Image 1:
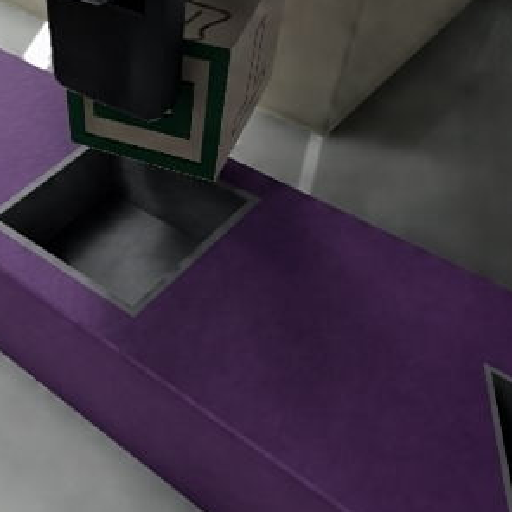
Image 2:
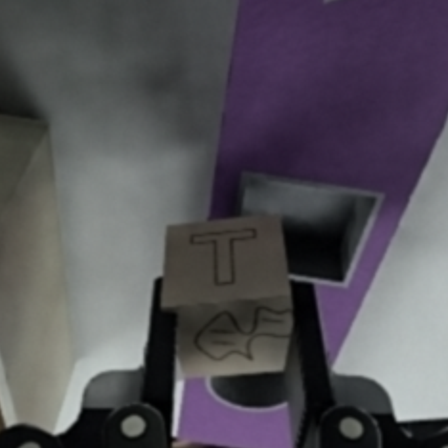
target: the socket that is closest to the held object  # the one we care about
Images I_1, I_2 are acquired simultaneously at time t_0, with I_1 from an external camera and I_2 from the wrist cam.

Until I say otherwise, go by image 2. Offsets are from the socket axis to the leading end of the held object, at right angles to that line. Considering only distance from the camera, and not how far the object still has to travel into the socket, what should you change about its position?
Move it closer to the camera
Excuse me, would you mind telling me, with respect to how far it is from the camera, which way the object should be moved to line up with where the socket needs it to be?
Nearer the camera
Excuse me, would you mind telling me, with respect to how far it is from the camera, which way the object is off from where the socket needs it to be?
Too far from the camera
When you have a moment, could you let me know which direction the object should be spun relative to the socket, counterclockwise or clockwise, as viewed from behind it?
Clockwise
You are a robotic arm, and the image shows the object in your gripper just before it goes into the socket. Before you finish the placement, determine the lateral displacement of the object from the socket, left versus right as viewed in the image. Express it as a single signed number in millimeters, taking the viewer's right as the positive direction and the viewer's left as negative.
-19.1 mm
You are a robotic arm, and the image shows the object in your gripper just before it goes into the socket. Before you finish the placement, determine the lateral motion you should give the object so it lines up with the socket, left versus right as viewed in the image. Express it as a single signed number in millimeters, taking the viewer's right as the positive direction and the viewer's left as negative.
+19.1 mm
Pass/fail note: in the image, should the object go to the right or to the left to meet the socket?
To the right
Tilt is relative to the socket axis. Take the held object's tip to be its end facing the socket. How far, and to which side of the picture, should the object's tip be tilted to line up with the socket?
6° to the right
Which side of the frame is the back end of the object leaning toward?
Right
